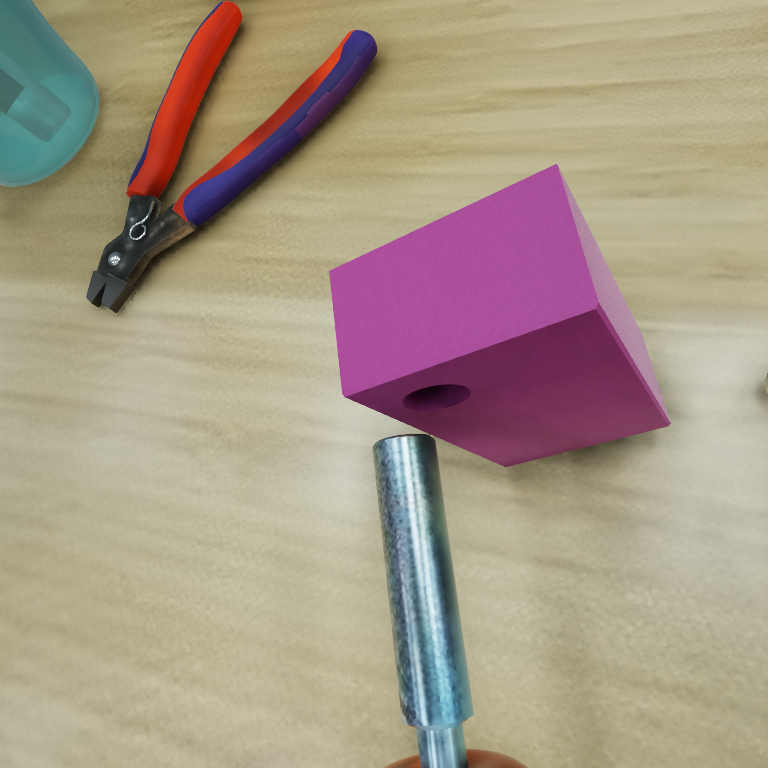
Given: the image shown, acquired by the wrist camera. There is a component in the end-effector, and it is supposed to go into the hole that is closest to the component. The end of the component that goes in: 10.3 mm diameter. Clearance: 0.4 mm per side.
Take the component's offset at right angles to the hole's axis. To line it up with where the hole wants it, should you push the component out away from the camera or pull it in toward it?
Pull in

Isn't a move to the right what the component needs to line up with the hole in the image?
Yes

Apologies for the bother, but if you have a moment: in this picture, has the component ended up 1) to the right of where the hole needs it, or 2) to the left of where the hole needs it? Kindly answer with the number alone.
2

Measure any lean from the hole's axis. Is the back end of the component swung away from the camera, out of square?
Yes

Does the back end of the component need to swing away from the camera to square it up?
No

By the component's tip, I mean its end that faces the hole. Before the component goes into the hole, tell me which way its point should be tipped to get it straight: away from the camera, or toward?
Away
